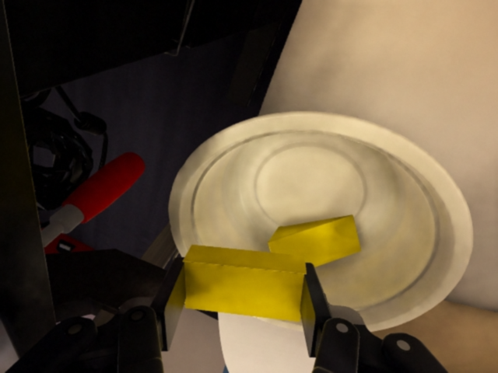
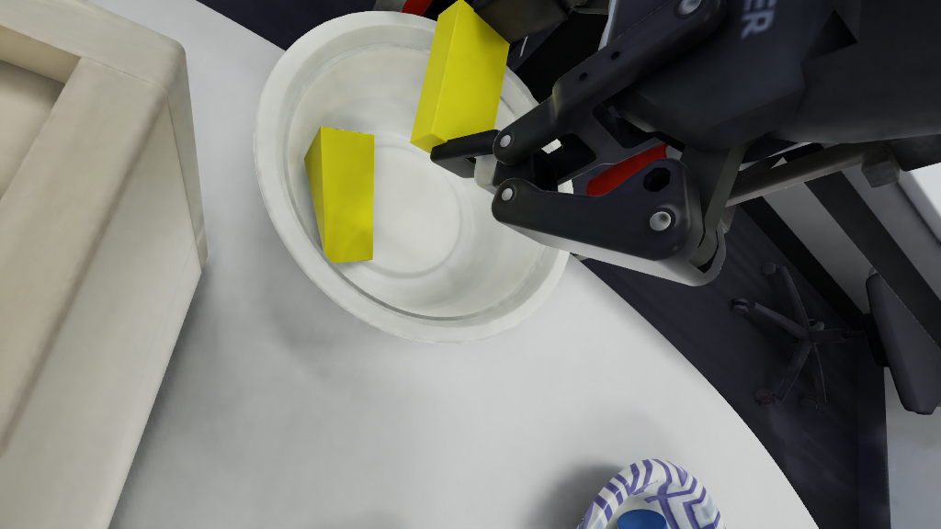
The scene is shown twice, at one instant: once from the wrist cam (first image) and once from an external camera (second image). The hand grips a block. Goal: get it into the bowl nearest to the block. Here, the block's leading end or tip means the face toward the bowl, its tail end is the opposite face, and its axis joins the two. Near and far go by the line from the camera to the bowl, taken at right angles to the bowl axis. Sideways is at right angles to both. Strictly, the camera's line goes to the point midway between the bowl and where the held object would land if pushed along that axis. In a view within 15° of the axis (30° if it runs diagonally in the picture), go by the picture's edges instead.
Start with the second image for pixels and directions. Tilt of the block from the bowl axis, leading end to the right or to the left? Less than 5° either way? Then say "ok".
left

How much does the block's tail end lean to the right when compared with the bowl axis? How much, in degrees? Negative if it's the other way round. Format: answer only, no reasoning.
15

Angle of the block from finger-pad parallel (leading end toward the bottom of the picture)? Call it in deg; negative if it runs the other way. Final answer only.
5

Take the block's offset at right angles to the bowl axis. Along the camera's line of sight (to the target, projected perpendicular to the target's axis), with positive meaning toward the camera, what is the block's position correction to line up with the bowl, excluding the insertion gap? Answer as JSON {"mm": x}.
{"mm": 18.5}

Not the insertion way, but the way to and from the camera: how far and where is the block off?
18.5 mm too far from the camera

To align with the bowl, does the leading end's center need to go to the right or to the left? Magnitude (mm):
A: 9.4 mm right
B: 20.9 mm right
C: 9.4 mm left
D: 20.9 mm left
B

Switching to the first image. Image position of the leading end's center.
[245, 272]

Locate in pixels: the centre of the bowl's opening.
[299, 252]

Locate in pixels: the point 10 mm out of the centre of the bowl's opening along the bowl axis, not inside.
[297, 267]

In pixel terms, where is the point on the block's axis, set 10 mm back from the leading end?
[243, 285]

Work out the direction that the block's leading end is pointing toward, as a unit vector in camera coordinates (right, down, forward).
[0.11, -0.35, 0.93]

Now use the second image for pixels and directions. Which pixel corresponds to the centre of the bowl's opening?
[448, 169]

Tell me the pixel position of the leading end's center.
[451, 95]

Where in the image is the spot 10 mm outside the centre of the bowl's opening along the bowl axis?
[458, 159]

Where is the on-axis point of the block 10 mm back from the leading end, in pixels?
[466, 87]

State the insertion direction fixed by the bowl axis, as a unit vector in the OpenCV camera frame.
[-0.51, 0.21, 0.84]

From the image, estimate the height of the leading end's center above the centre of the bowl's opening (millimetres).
13.3

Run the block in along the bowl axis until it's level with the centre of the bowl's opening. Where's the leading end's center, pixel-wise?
[437, 111]

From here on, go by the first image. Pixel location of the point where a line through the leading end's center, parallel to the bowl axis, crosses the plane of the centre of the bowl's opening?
[251, 254]
